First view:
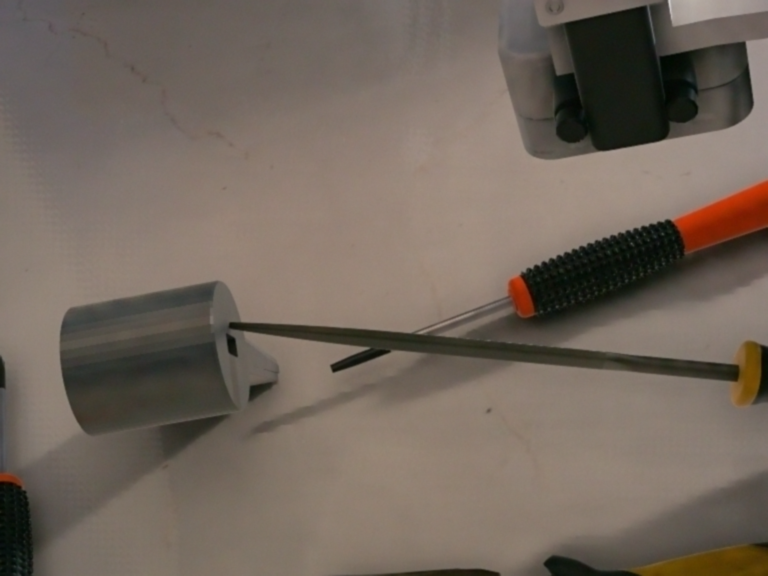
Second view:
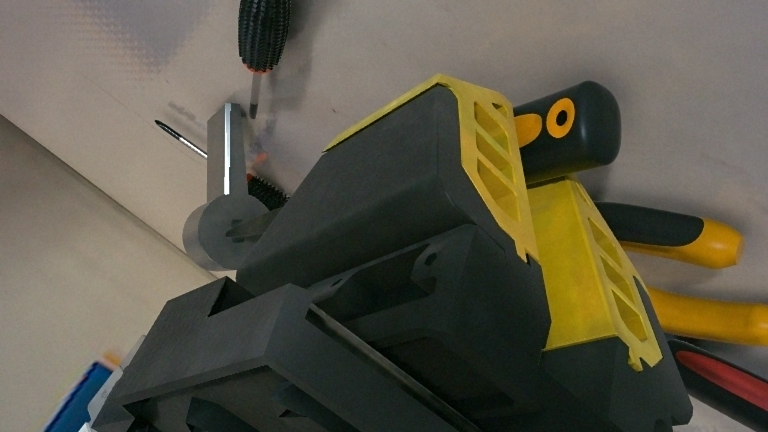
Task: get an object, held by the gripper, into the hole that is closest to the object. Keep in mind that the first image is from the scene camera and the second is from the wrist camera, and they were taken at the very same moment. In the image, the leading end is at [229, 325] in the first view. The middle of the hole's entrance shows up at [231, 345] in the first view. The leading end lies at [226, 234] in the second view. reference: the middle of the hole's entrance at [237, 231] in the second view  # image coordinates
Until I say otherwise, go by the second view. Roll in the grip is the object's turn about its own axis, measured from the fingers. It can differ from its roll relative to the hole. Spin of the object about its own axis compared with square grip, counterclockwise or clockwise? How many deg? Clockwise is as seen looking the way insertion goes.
Counterclockwise, 24°

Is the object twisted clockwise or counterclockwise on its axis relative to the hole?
Clockwise

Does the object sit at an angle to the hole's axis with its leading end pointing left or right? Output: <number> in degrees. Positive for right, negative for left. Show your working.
Leading end at [226, 234]
50 mm back along its center line: [296, 213]
If it were straight, that would be at [261, 225]
The difference has a component of 36.6 px right
At about 2.91 px/mm, that's 36.6 / 2.91 = 12.6 mm
Its rear end leans asin(12.6 / 50) = 15° that way, so its leading end points left
=> -15

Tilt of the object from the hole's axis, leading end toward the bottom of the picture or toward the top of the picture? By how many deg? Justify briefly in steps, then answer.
Leading end at [226, 234]
50 mm back along its center line: [296, 213]
If it were straight, that would be at [261, 225]
The difference has a component of 13.2 px toward the top of the picture
At about 2.99 px/mm, that's 13.2 / 2.99 = 4.4 mm
Its rear end leans asin(4.4 / 50) = 5° that way, so its leading end points toward the bottom of the picture
=> Down, 5°

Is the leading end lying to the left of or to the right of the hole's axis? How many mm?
Left, 4.4 mm

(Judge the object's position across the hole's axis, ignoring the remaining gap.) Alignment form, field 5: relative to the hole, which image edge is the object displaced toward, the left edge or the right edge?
Left edge

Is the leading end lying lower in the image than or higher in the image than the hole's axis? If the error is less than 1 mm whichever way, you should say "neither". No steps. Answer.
Lower

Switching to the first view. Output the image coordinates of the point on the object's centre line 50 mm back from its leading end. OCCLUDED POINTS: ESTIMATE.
[446, 346]

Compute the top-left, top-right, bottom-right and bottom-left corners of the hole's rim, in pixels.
[225, 332], [235, 337], [238, 358], [228, 353]

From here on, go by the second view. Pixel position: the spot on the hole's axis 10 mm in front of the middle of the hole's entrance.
[244, 229]

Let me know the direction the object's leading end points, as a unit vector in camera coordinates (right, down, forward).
[-0.64, 0.16, 0.75]

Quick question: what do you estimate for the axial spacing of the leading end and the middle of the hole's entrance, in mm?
0.3 mm

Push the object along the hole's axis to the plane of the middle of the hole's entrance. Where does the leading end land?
[226, 234]

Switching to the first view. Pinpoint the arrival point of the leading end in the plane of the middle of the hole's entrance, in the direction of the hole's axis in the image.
[227, 325]

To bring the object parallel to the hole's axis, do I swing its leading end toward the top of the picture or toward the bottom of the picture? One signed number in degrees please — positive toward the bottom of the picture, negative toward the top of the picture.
15

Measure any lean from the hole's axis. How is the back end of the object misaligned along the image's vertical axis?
Tilted down

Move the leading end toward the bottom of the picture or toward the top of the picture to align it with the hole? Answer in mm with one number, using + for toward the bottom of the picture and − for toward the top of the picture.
4.6

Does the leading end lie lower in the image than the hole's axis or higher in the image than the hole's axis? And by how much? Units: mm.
Higher, 4.6 mm
